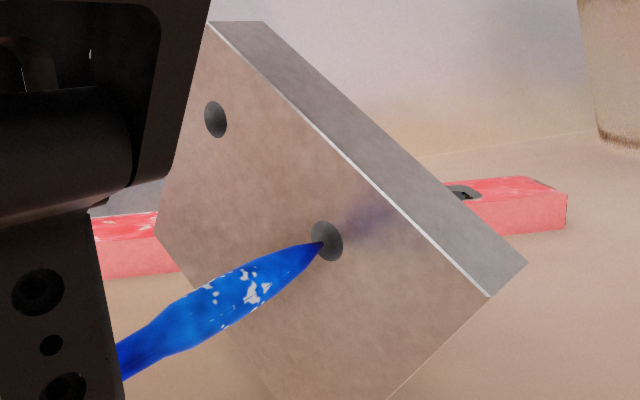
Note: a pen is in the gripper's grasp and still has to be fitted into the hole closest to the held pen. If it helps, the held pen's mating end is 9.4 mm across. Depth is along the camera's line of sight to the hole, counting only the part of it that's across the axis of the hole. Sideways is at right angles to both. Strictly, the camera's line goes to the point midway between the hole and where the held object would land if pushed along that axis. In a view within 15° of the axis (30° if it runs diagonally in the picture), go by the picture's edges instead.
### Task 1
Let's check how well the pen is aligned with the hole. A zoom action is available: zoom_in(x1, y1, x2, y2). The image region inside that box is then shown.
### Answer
zoom_in(200, 140, 370, 310)
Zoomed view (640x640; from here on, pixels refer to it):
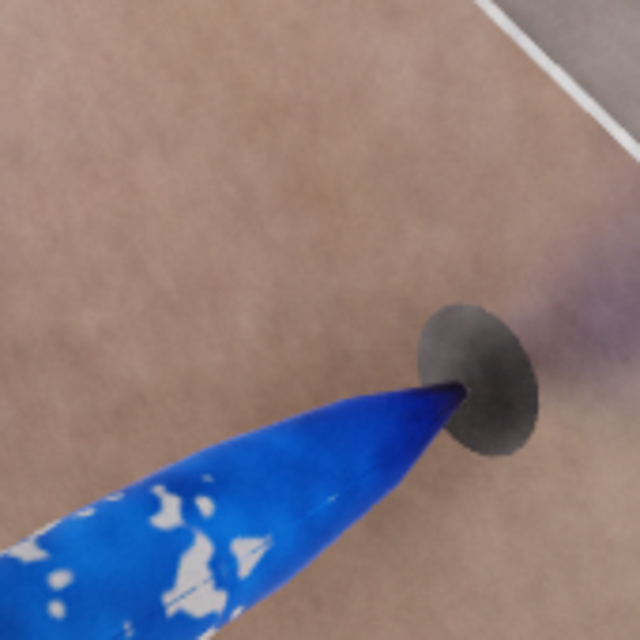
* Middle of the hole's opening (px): (476, 380)
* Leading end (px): (460, 390)
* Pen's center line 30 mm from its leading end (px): (143, 574)
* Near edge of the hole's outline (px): (528, 355)
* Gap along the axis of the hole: 2 mm
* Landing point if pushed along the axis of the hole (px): (479, 381)
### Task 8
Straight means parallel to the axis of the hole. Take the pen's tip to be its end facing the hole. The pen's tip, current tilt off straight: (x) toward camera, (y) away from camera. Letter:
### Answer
x
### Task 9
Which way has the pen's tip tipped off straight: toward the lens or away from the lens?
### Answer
Toward the lens, by 2°.
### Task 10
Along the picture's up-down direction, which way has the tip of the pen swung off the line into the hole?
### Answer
Upward
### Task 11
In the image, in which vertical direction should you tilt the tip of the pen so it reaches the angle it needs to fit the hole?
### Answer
Down
